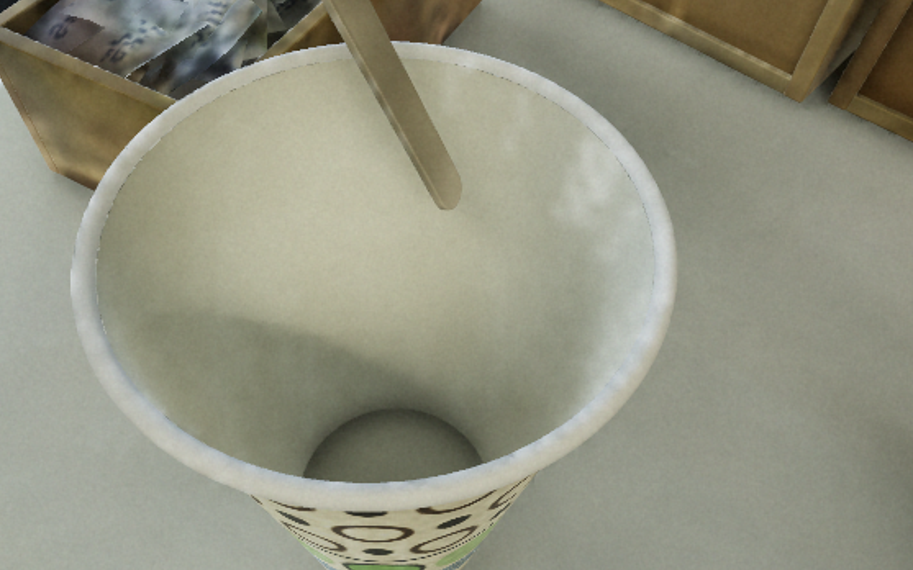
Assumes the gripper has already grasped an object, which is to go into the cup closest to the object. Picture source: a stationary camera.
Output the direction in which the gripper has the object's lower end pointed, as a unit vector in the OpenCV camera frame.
[0.41, 0.64, 0.65]

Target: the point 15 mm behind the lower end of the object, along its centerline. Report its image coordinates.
(410, 120)

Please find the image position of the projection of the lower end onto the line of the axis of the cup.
(377, 204)

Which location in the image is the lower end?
(455, 203)

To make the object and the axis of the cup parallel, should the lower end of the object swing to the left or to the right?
Left

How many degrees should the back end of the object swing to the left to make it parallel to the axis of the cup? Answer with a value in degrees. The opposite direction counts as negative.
-25.1

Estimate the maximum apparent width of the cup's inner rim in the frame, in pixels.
572

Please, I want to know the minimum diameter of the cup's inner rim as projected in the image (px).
432

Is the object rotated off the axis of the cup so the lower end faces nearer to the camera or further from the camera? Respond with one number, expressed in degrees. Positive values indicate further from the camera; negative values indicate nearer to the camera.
-9.1

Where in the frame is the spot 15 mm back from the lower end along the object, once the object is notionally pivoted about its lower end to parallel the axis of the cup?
(460, 122)

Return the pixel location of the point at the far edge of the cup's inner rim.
(384, 47)

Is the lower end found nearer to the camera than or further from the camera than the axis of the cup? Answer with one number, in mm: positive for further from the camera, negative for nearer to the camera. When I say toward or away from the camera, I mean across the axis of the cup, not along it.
0.2

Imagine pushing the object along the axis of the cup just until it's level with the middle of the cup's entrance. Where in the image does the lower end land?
(454, 216)
